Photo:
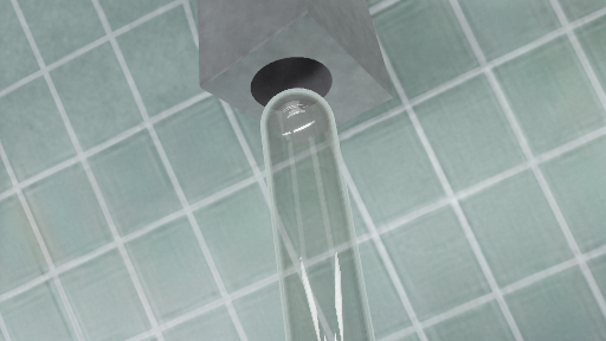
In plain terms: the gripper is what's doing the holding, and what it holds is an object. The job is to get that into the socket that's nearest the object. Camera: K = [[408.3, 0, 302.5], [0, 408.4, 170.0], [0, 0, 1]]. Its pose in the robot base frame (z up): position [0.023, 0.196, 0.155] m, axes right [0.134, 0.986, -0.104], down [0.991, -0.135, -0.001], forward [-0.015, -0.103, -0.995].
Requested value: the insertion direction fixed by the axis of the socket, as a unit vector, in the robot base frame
[-0.90, -0.06, -0.44]
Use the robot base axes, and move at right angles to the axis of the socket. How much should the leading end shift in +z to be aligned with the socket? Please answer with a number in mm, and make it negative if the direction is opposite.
2
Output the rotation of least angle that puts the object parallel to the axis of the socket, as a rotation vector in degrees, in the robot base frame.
[0, -9, 1]
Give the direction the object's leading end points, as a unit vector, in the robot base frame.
[-0.96, -0.05, -0.29]
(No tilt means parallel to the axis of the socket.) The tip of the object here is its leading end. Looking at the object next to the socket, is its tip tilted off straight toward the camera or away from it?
Its tip is tilted off toward the camera.
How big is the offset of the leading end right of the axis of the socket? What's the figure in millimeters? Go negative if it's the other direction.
0
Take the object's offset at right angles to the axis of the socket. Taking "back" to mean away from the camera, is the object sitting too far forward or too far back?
too far back
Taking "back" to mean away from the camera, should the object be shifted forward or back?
forward
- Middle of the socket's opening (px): (291, 86)
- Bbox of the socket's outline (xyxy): [250, 57, 332, 111]
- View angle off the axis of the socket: 51°
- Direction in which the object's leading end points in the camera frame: [-0.14, -0.94, 0.31]
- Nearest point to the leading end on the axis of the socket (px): (292, 88)
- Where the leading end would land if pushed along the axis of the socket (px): (292, 91)
